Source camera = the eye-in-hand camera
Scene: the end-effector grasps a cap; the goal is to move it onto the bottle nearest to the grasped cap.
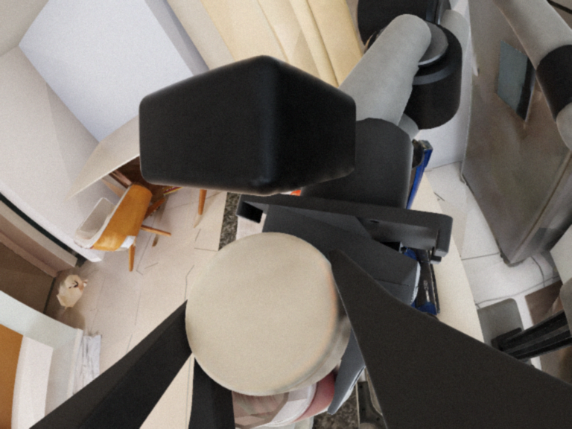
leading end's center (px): (283, 324)
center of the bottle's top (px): (240, 378)
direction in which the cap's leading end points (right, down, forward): [0.31, 0.53, 0.79]
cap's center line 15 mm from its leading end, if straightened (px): (261, 311)
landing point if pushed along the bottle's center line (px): (288, 327)
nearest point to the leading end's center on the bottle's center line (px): (233, 377)

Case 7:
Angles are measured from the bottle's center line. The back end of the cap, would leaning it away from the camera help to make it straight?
Yes

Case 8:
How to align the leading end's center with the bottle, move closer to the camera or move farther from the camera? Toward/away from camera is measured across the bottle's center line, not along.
farther

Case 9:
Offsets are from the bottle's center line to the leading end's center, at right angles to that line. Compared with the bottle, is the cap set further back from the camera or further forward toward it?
Further forward

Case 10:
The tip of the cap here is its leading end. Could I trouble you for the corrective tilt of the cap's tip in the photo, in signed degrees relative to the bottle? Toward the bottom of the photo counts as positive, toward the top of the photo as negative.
+2°
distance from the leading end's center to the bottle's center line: 23.2 mm
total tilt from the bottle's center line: 5°
